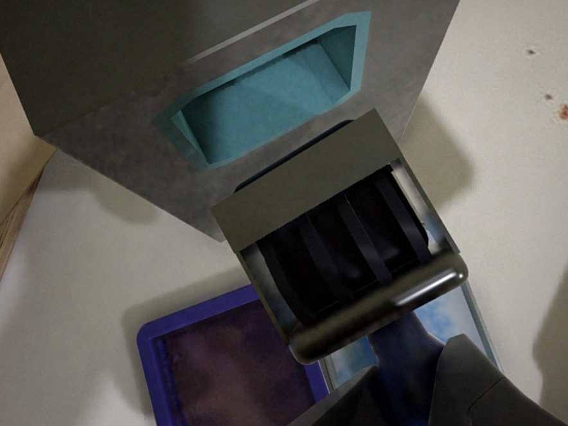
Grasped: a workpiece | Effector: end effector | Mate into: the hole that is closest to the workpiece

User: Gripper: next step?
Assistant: Swing the workpiece's back end 8° toward the camera, pivoting on its leading end. Turn it 12° clockwise, as seen from its back end. Shift the workpiece 2.3 mm right. Then push it straight in.

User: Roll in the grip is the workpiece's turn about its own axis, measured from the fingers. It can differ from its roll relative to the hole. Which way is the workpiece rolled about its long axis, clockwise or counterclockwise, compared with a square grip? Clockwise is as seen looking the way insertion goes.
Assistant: clockwise

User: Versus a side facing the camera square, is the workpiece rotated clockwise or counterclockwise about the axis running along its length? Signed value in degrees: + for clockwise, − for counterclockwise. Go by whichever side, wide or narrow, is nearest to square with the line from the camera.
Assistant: -6

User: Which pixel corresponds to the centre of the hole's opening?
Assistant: (274, 102)

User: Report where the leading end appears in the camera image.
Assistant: (294, 155)

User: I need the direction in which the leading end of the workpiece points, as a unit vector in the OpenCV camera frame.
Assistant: [-0.49, -0.87, 0.08]

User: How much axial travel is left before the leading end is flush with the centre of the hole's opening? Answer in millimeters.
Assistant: 14.2 mm

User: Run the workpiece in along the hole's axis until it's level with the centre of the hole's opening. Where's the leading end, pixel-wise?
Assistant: (266, 108)
